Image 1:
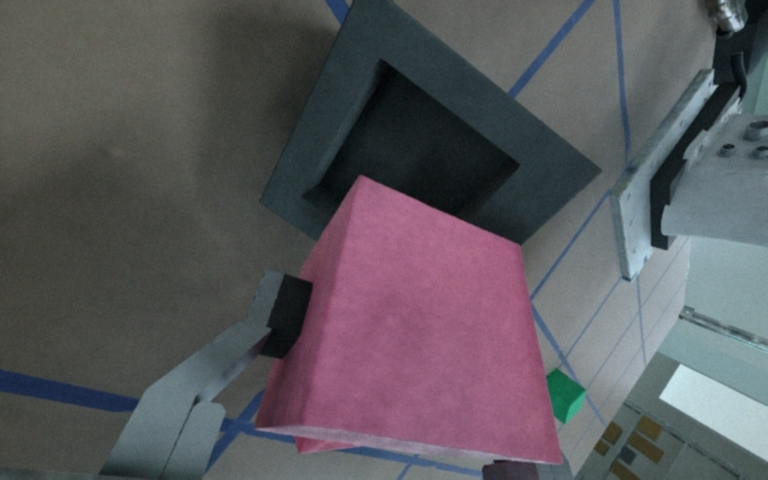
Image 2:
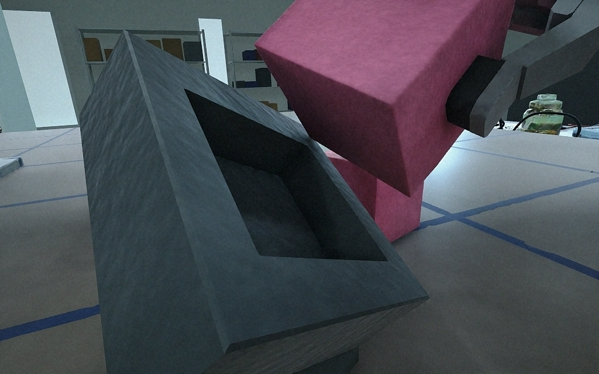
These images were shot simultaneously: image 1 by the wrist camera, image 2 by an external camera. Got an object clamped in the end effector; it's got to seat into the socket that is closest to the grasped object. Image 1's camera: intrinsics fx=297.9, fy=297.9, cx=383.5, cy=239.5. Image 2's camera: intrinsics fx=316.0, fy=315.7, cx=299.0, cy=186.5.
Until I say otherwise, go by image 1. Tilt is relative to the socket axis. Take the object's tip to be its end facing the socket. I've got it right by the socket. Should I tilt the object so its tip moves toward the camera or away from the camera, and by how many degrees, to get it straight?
Tip away from the camera, 25°

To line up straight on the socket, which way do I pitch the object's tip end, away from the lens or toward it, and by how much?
Away from the lens, 25°

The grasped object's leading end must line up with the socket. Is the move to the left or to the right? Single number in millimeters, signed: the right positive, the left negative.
-10

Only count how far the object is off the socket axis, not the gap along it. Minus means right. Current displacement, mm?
-10 mm

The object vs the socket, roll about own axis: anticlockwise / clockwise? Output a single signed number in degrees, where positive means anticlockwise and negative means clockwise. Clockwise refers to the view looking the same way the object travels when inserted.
3

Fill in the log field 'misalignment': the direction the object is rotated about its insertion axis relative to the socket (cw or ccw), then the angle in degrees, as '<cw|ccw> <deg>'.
ccw 3

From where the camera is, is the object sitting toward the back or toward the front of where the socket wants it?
back

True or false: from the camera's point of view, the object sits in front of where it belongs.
False

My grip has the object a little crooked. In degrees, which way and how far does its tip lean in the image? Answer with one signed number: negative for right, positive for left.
13°

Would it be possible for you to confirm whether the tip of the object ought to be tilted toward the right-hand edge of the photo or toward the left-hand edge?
It ought to be tilted toward the right-hand edge.
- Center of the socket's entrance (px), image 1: (400, 182)
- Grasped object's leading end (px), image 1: (399, 255)
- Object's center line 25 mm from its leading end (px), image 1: (393, 319)
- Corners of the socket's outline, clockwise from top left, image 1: (378, 54), (521, 165), (416, 277), (300, 196)
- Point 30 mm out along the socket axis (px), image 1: (386, 207)
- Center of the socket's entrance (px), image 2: (292, 180)
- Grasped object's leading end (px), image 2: (336, 127)
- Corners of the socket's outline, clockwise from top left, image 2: (183, 87), (307, 145), (388, 261), (259, 259)
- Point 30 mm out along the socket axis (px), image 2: (358, 111)
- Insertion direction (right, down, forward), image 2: [-0.64, 0.67, 0.37]
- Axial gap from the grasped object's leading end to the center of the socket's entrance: 19 mm
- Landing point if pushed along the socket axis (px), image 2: (304, 162)
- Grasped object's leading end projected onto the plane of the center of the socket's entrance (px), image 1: (405, 234)
